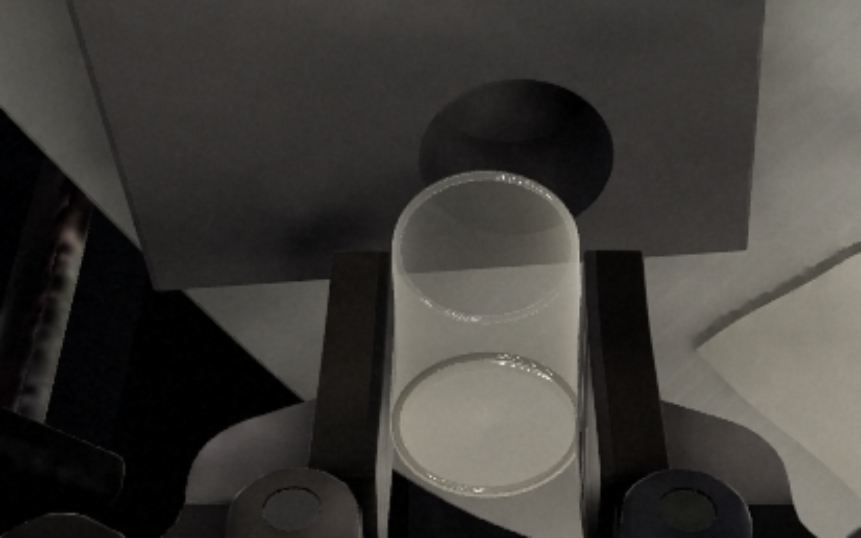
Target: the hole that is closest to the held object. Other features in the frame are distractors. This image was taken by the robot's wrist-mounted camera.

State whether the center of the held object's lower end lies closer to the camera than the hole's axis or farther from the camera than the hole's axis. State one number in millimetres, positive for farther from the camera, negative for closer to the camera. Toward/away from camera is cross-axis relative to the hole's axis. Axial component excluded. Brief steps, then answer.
Leading end at [485, 248], hole at [516, 160]
Gap along the axis ≈ 6.7 mm
Pushed straight in, it lands at [484, 214]
Its miss has a component of 52.2 px farther from the camera
Scale that way ≈ 5.98 px/mm
Offset = 52.2 / 5.98 = 8.7 mm
=> 8.7
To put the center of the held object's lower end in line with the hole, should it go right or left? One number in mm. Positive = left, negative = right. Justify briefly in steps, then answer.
Leading end at [485, 248], hole at [516, 160]
Gap along the axis ≈ 6.7 mm
Pushed straight in, it lands at [484, 214]
Its miss has a component of 35.0 px left
Scale that way ≈ 7.66 px/mm
Offset = 35.0 / 7.66 = 4.6 mm
=> -4.6
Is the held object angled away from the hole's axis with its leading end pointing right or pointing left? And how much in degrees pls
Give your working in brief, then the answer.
Leading end at [485, 248]
30 mm back along its center line: [488, 406]
If it were straight, that would be at [493, 421]
The difference has a component of 4.0 px left
At about 8.81 px/mm, that's 4.0 / 8.81 = 0.5 mm
Its tail end leans asin(0.5 / 30) = 1° that way, so its leading end points right
=> Right, 1 degree
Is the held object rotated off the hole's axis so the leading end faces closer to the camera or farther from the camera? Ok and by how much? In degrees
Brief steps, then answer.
If it were straight, the held object would be seen about 41° from end-on
It's seen about 37° from end-on
Its tail end leans 41 - 37 = 4° closer to the camera, so its leading end points farther from the camera
=> Farther, 4 degrees
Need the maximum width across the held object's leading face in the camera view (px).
186 px
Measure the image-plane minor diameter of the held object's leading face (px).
149 px
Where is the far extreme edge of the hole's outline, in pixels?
[519, 234]
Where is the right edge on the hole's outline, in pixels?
[614, 154]
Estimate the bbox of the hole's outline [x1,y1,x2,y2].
[419, 79, 614, 234]
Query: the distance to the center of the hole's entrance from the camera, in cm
18.7 cm
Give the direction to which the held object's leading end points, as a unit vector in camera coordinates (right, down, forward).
[-0.03, -0.62, 0.78]
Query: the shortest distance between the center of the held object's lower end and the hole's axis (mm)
9.9 mm
